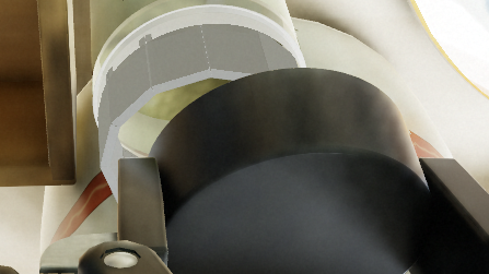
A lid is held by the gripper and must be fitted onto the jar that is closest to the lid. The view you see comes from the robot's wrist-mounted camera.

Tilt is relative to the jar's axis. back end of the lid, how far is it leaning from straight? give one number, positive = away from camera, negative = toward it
+4°

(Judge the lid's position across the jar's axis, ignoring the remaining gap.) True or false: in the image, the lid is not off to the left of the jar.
True

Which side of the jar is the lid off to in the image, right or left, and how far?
Right, 11.3 mm

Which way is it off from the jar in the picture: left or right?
Right

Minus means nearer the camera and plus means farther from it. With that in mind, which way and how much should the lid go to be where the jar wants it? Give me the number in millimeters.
+1.1 mm

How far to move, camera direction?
1.1 mm away from the camera.

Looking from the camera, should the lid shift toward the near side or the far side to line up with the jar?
Far side
